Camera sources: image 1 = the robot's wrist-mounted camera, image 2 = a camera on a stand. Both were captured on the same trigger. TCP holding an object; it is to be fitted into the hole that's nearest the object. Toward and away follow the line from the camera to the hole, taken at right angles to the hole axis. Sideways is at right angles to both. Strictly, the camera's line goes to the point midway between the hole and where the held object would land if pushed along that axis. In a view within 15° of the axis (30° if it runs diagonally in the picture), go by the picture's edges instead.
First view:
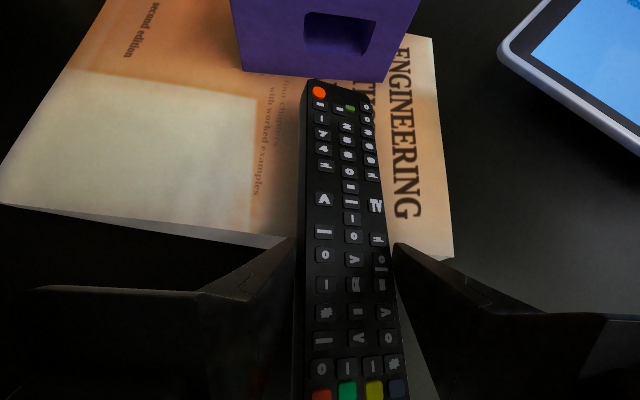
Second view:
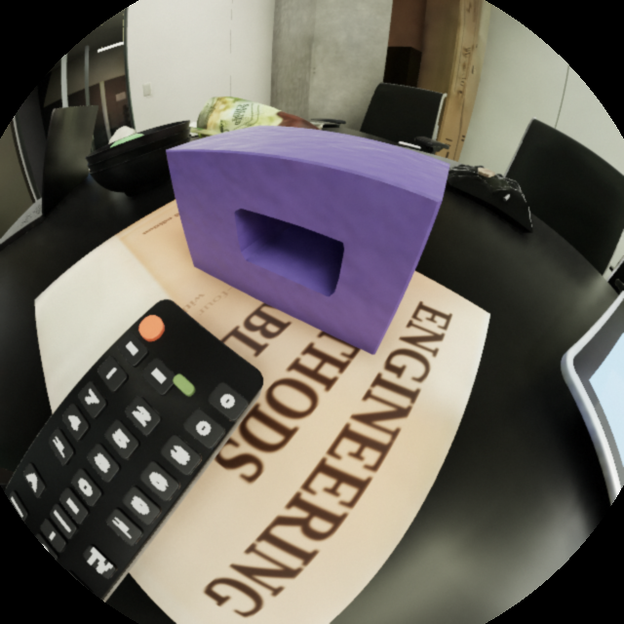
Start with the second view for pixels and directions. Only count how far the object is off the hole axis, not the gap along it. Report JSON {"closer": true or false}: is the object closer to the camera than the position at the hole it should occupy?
{"closer": false}

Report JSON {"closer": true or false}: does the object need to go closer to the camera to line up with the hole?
{"closer": true}

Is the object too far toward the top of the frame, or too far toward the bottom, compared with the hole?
Too far toward the bottom
